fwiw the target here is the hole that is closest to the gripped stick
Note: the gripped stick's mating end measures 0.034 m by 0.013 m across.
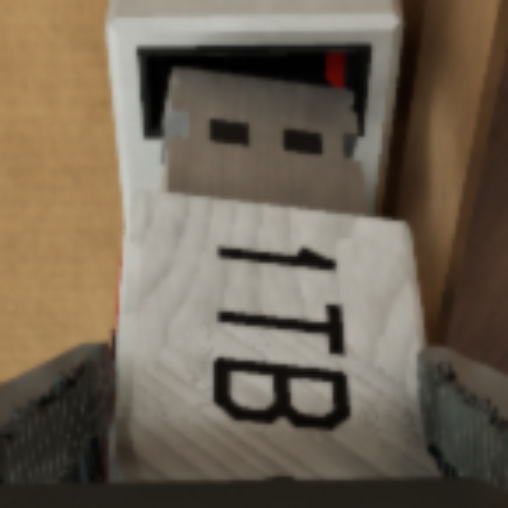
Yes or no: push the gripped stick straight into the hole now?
No. Twist the gripped stick 10.4 deg counterclockwise, as seen from its rear end. Then guide it straight in.
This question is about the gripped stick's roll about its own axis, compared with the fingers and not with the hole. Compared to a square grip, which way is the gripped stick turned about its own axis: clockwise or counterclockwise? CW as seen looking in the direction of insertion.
clockwise
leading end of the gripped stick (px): x=257, y=100
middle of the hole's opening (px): x=253, y=93
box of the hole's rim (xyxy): [147, 52, 361, 131]
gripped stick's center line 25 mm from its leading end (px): x=259, y=191
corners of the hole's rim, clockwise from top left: x=147, y=55, x=361, y=52, x=354, y=128, x=152, y=131
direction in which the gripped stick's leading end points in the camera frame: [0.02, -0.75, 0.66]
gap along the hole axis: 2.2 mm
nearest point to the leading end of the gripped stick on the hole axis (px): x=253, y=100
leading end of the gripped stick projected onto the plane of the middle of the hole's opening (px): x=256, y=93
